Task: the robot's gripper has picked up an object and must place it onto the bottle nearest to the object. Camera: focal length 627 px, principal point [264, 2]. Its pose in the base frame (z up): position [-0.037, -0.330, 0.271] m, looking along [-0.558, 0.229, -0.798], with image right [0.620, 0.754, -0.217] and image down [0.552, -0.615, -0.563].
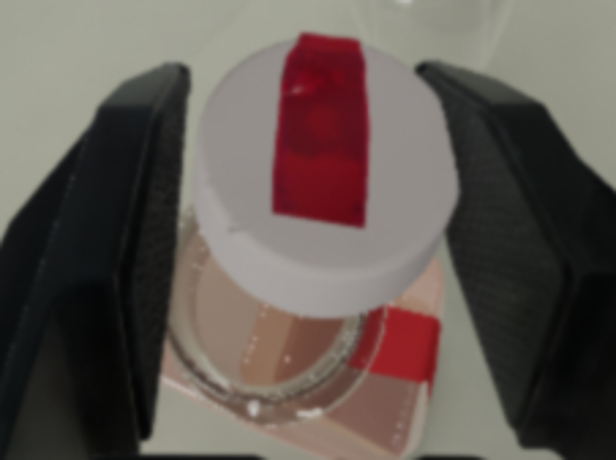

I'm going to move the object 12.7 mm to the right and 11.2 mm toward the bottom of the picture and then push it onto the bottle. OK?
Not yet. That move goes the wrong way. Tilt the object's rear end 14° to the left and 5° toward the bottom of the picture, pivoting on its leading end. Shift the object 12.7 mm to the left and 11.2 mm toward the bottom of the picture. Then push it straight on.

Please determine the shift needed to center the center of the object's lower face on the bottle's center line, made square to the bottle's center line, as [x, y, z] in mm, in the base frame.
[0.6, -17.0, 0.0]

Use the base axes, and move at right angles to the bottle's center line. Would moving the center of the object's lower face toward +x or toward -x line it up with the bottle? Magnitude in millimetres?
+x, 0.6 mm

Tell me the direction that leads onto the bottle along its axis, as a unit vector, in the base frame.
[0.00, 0.00, -1.00]

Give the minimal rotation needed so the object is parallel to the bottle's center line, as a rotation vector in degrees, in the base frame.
[14, -5, 0]

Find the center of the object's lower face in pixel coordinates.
[319, 182]

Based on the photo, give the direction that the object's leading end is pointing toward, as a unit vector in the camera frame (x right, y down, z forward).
[-0.03, 0.64, 0.76]

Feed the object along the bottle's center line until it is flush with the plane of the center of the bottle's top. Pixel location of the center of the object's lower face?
[327, 202]
